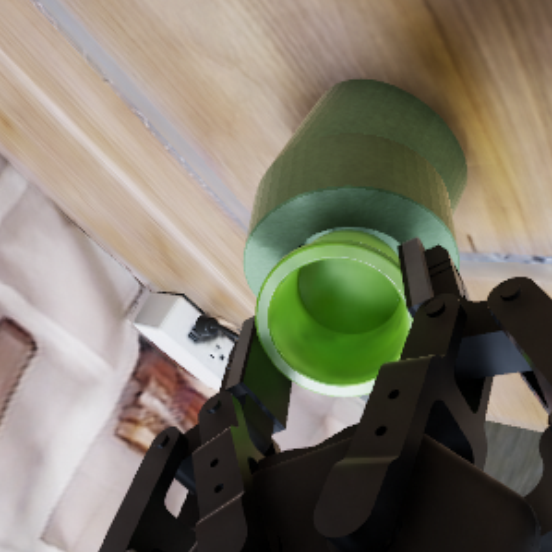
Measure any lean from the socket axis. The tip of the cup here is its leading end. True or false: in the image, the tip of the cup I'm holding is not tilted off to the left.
True
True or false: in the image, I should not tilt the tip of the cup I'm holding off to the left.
False
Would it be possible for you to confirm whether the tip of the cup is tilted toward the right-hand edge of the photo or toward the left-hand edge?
It is tilted toward the right-hand edge.
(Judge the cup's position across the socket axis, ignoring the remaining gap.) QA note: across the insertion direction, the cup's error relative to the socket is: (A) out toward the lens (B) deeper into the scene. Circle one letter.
A
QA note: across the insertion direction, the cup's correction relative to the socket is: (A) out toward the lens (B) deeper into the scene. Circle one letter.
B
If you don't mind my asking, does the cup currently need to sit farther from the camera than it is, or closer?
farther
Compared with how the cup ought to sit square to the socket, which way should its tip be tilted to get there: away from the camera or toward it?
Toward it
